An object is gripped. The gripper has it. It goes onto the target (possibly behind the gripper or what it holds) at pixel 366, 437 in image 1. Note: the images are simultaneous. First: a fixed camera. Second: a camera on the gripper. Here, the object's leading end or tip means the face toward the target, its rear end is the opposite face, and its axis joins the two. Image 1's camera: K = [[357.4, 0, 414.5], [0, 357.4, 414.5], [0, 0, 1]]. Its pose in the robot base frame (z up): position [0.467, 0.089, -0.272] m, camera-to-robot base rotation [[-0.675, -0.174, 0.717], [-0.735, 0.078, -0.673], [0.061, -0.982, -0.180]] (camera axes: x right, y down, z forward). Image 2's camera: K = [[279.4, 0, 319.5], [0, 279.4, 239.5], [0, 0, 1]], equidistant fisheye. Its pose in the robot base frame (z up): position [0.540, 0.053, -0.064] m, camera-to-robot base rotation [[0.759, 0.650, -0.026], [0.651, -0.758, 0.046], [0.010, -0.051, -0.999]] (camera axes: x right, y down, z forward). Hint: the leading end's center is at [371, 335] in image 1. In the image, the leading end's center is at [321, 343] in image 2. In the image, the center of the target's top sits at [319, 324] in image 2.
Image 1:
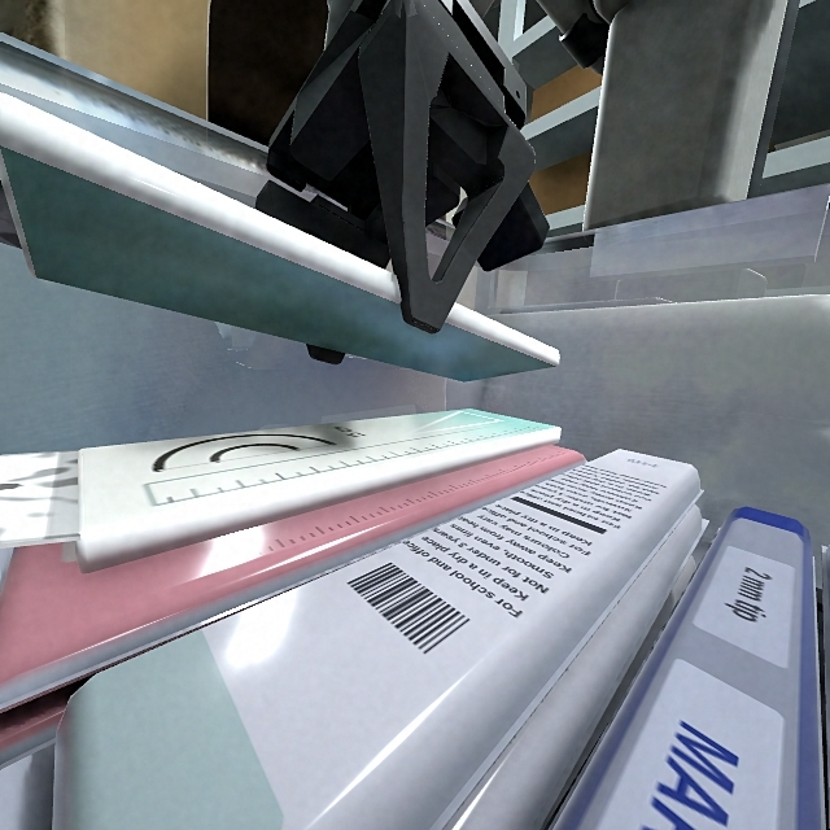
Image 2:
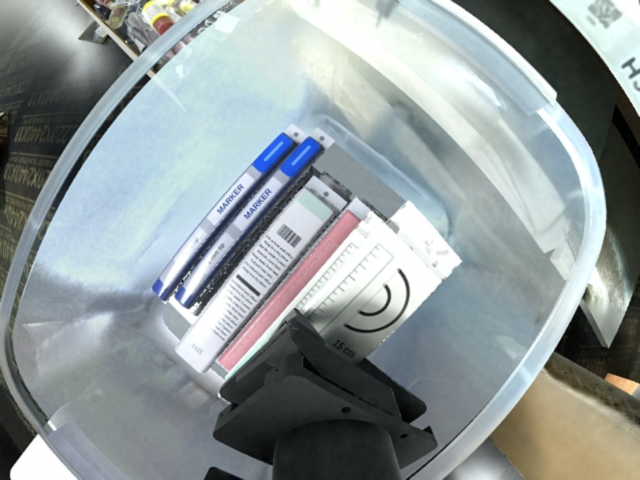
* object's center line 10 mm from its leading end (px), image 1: [372, 310]
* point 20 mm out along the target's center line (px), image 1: [368, 388]
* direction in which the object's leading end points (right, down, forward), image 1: [-0.03, 0.99, -0.11]
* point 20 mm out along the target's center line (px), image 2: [320, 330]
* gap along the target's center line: 40.8 mm
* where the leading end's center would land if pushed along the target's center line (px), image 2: [320, 329]
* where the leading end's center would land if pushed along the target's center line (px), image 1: [367, 434]
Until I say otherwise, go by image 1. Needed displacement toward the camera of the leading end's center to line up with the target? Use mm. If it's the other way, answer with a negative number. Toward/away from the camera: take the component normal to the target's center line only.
+5.1
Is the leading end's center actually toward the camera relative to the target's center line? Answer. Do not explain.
no
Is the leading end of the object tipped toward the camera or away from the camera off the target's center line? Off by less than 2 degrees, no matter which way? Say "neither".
toward
